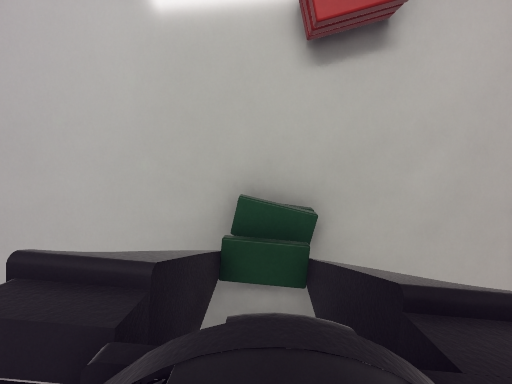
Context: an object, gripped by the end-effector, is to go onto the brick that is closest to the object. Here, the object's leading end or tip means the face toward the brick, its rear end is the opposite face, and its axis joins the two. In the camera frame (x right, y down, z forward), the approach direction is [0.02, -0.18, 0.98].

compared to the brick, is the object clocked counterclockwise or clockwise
counterclockwise
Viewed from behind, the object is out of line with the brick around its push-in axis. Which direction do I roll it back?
Clockwise
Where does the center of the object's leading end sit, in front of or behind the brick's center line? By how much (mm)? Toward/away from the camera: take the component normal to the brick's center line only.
behind, 15.0 mm
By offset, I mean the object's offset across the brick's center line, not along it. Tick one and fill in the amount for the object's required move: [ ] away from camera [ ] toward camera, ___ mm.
Toward camera, 15.0 mm
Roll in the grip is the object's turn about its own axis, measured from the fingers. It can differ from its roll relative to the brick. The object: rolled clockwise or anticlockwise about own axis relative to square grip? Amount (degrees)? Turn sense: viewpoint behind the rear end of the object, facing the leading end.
clockwise, 1°
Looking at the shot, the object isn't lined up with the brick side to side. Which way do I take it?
Right
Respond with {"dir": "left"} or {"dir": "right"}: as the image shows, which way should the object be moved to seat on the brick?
{"dir": "right"}
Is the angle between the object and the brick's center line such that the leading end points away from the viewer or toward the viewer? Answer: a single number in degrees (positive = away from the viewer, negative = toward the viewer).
6
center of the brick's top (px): (274, 225)
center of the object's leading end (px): (263, 259)
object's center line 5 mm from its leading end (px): (264, 262)
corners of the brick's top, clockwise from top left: (238, 195), (319, 215), (308, 253), (229, 234)
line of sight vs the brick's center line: 18°
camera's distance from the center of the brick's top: 13.6 cm
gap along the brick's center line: 7.1 mm
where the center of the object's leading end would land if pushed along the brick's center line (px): (263, 253)
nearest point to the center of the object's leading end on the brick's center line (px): (274, 229)
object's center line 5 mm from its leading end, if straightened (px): (264, 263)
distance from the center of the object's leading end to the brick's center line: 16.3 mm
